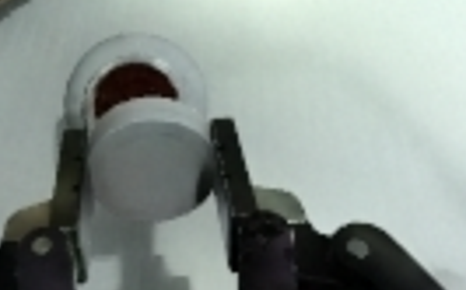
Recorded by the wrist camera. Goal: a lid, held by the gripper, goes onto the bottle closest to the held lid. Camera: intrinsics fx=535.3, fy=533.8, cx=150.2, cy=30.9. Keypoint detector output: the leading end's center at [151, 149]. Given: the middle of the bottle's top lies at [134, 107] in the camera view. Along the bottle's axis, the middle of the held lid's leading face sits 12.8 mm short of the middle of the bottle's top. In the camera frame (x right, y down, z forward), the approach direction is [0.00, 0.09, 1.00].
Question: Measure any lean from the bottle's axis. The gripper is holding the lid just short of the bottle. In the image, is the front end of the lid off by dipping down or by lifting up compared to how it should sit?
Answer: up

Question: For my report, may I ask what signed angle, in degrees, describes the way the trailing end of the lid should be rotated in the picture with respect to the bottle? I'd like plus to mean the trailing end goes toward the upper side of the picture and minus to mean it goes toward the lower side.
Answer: +32°
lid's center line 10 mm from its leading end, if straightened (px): [151, 154]
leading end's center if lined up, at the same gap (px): [133, 109]
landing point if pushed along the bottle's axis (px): [151, 144]
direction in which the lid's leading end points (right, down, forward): [-0.03, -0.45, 0.89]

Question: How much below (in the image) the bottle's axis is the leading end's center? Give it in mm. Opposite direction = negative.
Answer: +12

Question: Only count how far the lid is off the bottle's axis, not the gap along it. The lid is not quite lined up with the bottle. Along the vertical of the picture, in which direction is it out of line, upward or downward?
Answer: Downward
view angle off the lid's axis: 39°

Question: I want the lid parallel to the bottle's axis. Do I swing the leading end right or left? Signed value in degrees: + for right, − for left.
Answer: +2

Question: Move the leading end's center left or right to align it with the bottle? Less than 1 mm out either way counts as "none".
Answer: left

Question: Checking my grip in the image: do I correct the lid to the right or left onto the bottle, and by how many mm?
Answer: Left, 6 mm
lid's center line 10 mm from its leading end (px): [152, 171]
